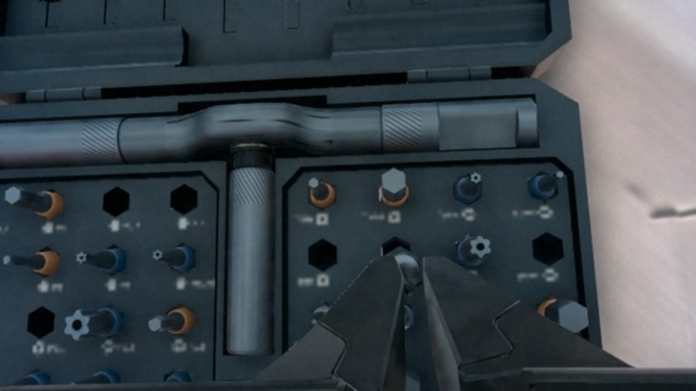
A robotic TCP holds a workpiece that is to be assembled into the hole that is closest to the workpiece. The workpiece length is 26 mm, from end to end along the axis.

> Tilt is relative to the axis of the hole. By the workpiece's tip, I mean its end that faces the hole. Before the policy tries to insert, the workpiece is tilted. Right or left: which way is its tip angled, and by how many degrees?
Left, 3 degrees

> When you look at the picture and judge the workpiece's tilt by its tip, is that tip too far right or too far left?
The tip is too far left.

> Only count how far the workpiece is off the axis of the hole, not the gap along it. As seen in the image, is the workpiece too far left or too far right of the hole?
Too far right

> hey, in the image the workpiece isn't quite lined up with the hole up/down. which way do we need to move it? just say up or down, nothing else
up

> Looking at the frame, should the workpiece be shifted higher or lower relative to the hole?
Higher

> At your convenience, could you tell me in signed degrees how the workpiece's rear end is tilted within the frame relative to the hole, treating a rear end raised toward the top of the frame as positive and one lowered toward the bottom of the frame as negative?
-12°
